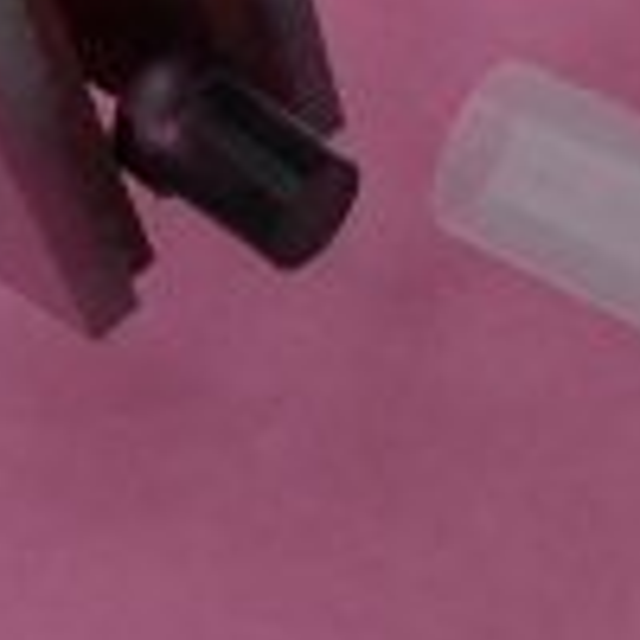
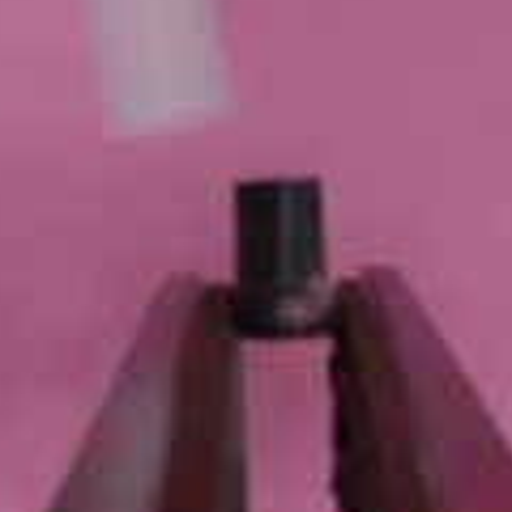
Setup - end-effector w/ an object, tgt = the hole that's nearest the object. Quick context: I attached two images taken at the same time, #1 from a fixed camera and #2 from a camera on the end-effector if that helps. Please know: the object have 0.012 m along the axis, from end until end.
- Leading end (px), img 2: (276, 182)
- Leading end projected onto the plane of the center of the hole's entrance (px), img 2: (261, 108)
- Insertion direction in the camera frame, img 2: [-0.20, -0.97, -0.16]
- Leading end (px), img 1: (316, 215)
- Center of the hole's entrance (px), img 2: (170, 122)
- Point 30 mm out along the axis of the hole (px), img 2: (252, 504)
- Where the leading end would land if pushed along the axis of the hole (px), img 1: (413, 266)
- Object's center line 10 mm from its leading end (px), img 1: (180, 117)
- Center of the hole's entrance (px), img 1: (480, 142)
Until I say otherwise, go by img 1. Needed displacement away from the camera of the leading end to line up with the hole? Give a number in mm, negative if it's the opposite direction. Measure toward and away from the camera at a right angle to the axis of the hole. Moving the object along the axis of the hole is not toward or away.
+1
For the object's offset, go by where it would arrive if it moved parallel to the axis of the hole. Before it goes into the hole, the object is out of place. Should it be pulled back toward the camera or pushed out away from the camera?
Pushed out
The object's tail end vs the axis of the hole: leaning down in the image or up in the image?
Up
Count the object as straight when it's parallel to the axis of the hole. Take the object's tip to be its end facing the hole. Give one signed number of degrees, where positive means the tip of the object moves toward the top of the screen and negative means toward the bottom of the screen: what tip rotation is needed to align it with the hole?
8
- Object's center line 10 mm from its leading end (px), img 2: (283, 310)
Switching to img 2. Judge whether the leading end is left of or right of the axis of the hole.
Right
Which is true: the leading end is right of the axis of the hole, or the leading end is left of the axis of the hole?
Right
